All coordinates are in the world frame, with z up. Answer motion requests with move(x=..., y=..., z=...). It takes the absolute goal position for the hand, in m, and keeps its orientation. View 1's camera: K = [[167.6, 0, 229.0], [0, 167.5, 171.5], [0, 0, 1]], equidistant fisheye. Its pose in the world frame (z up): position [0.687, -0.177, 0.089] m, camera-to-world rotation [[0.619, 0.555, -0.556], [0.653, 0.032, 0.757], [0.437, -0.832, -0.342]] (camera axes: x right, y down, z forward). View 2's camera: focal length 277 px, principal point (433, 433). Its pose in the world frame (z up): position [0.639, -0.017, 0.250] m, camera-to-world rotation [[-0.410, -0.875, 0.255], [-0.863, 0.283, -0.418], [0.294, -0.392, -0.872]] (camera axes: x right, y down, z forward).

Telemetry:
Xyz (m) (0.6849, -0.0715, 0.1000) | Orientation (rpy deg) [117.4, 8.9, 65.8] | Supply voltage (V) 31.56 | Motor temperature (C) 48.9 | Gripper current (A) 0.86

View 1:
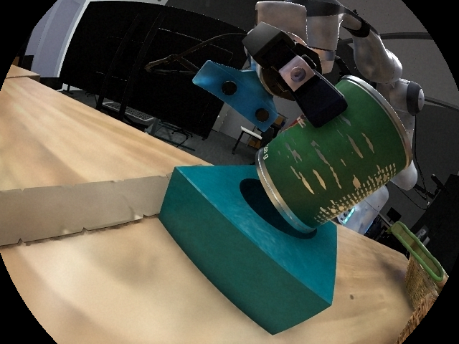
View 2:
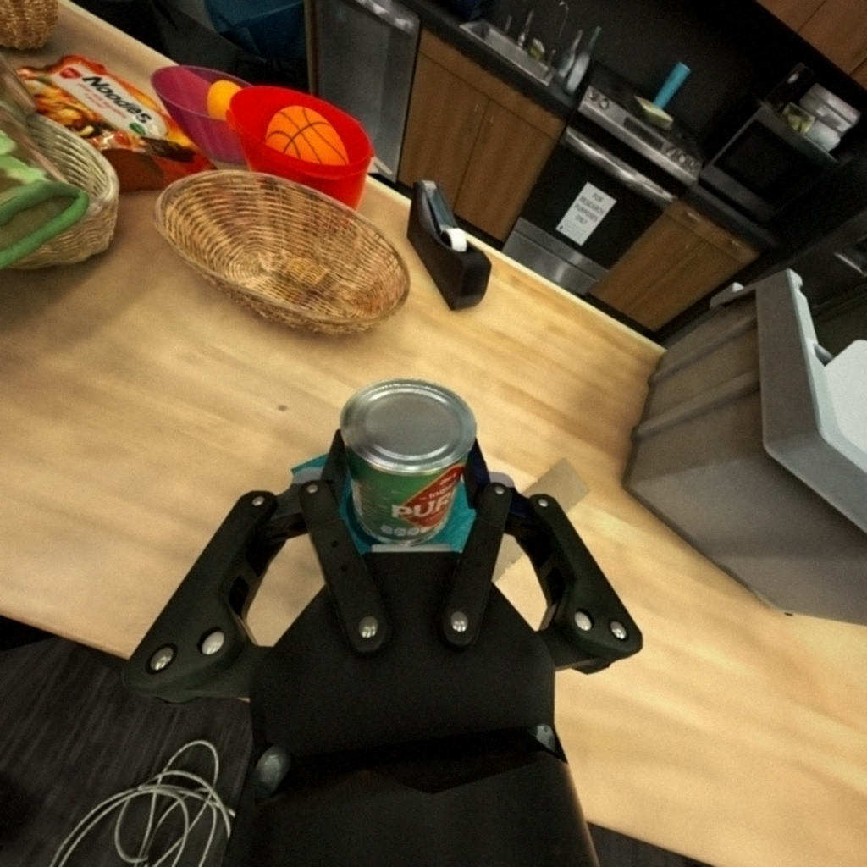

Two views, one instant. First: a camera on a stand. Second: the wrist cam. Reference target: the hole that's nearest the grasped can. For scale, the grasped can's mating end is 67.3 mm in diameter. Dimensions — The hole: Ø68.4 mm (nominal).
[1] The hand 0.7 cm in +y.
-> move(x=0.6849, y=-0.0645, z=0.1000)
